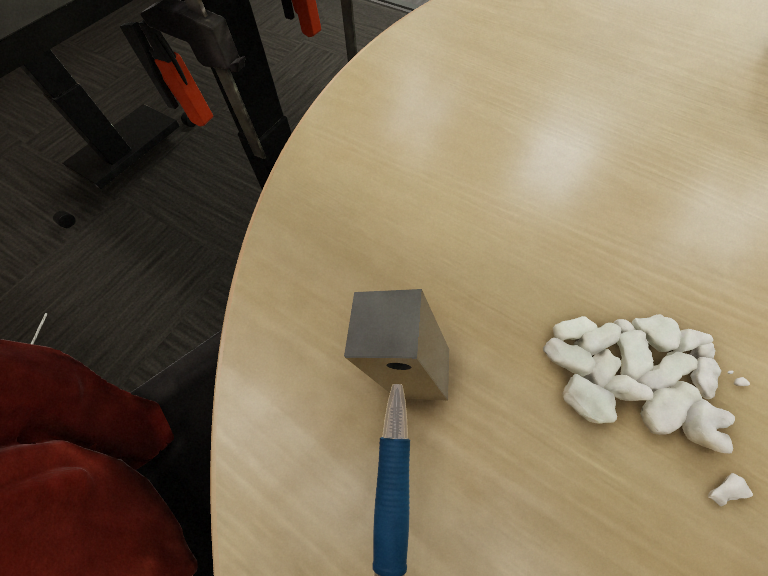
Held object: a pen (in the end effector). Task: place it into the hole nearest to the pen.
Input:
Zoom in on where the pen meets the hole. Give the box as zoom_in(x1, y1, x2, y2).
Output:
zoom_in(320, 320, 450, 450)
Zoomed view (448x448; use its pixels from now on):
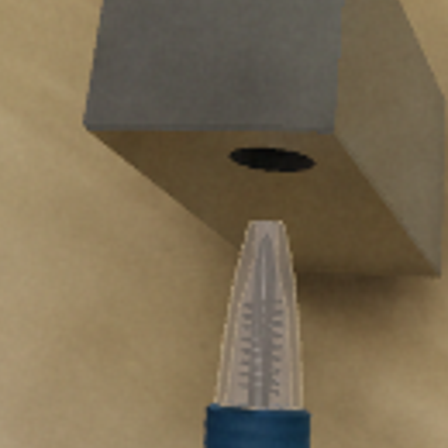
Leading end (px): [266, 221]
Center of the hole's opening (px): [271, 160]
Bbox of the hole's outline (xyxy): [228, 147, 315, 172]
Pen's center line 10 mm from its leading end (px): [263, 320]
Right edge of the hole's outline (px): [315, 164]
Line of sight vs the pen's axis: 87°
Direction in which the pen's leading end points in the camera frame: [0.05, -0.95, 0.30]

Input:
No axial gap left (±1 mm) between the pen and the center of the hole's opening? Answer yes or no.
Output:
No
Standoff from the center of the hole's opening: 7 mm
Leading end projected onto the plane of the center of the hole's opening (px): [272, 160]
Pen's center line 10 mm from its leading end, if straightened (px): [258, 319]

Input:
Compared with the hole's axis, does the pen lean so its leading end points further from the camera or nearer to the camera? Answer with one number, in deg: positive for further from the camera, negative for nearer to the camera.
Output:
-9

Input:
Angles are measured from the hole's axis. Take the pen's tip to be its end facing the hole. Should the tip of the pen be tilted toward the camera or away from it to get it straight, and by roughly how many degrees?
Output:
Away from the camera, 9°

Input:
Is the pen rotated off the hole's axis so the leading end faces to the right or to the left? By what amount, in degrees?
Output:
3° left

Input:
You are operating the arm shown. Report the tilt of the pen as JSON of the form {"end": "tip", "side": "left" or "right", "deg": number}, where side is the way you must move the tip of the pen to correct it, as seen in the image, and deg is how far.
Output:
{"end": "tip", "side": "right", "deg": 3}
